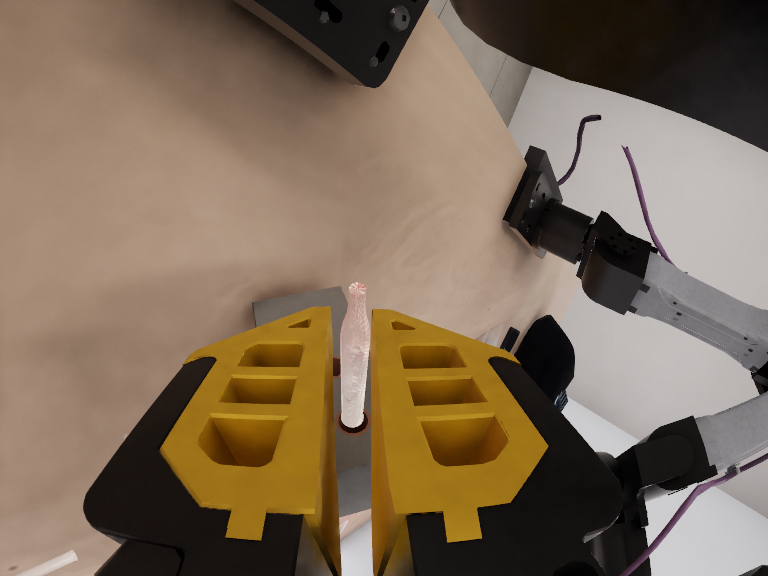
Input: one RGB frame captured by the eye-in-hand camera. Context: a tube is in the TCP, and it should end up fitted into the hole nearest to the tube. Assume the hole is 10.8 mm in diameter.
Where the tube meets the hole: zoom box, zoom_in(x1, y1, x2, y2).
zoom_in(270, 340, 450, 520)
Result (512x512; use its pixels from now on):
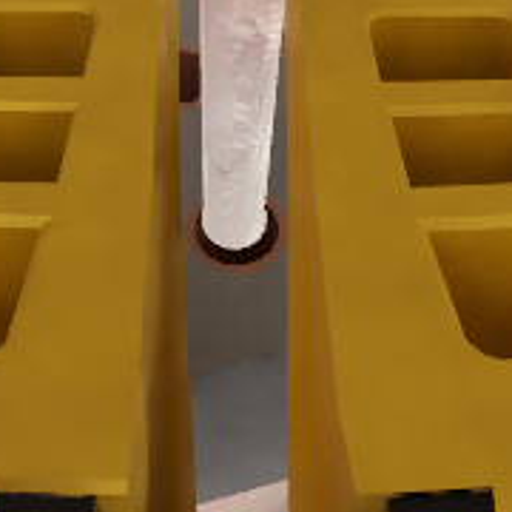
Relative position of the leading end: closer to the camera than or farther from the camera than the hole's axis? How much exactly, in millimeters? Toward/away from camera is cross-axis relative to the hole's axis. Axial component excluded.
7.7 mm closer
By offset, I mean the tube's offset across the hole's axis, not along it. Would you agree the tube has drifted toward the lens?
Yes
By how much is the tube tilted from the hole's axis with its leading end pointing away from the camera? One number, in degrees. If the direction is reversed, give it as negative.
9.2
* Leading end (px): (234, 219)
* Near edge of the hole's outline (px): (237, 265)
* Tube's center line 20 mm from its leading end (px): (237, 141)
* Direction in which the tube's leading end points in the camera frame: [-0.09, 0.67, 0.74]
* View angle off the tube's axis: 23.0 degrees
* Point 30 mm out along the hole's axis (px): (234, 83)
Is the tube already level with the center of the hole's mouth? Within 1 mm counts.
No
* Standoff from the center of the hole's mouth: 14.6 mm
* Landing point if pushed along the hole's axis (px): (235, 280)
